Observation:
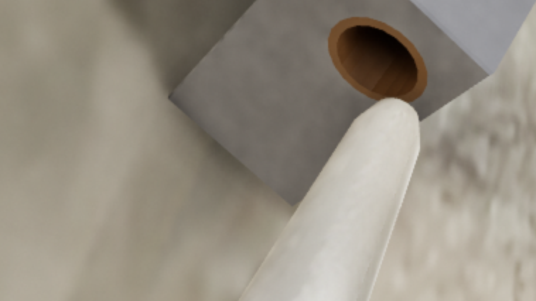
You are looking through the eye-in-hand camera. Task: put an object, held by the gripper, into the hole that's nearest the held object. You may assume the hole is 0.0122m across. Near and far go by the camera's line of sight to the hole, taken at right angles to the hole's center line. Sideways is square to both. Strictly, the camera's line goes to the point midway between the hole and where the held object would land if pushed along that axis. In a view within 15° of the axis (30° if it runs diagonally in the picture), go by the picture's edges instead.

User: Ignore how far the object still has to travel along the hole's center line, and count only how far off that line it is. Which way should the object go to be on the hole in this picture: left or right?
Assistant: left
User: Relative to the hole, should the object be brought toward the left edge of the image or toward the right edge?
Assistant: It should be brought toward the left edge.
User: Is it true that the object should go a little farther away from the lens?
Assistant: No
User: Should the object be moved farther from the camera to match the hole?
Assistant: No
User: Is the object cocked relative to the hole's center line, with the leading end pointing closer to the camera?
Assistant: no
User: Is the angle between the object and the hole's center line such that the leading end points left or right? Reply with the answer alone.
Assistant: left
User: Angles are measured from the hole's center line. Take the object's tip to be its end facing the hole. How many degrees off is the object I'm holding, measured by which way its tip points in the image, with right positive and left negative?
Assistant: -5°
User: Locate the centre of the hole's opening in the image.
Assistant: (376, 61)
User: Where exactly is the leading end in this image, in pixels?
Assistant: (397, 113)
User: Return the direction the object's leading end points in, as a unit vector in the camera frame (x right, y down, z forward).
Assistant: [0.27, -0.56, 0.78]
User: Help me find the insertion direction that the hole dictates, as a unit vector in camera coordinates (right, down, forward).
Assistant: [0.41, -0.61, 0.68]
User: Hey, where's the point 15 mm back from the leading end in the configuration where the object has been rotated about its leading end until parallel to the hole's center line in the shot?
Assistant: (343, 194)
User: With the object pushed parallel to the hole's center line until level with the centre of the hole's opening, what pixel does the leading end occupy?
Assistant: (412, 90)
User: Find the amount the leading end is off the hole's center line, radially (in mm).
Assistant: 6.3
